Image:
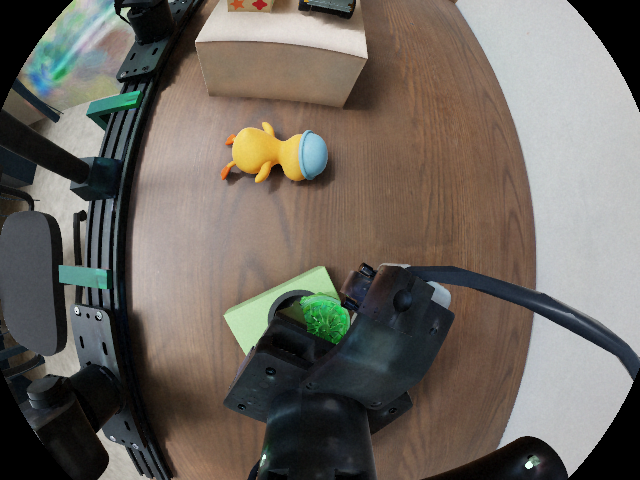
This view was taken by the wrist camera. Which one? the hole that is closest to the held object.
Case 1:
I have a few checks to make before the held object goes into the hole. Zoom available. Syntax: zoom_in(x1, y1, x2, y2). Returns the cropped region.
zoom_in(260, 210, 420, 370)
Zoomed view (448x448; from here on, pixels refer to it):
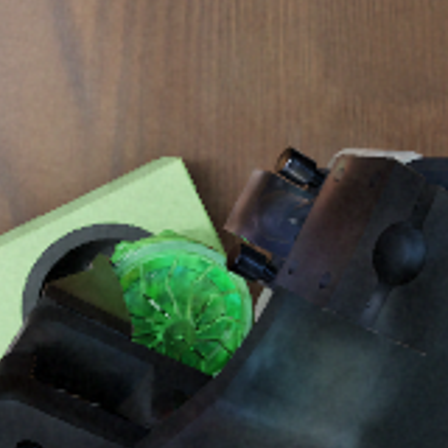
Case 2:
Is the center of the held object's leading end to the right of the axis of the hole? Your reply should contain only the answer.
Yes
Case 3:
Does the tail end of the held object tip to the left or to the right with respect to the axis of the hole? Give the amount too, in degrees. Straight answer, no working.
3° left
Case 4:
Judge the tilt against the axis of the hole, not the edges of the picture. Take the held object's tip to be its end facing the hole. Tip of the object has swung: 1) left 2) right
2
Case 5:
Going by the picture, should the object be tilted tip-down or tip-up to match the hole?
tip-down
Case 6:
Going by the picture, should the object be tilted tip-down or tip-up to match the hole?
tip-down
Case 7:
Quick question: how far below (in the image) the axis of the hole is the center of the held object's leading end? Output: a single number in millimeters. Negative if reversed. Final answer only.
-7.2
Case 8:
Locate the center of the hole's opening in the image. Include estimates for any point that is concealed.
(110, 309)
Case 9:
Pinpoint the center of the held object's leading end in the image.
(161, 299)
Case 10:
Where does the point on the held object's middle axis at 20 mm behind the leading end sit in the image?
(171, 320)
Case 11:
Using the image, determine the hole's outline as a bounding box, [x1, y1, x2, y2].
[37, 238, 181, 376]
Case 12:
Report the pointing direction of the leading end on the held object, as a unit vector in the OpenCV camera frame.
[-0.16, 0.00, 0.99]
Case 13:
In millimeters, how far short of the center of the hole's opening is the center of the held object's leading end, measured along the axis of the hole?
Unclear at this size: probably 0 to 23 mm. A closer look would settle it.
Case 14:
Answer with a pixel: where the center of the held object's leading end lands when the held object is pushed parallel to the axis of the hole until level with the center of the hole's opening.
(152, 288)
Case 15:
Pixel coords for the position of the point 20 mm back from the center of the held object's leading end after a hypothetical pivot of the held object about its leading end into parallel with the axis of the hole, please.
(175, 315)
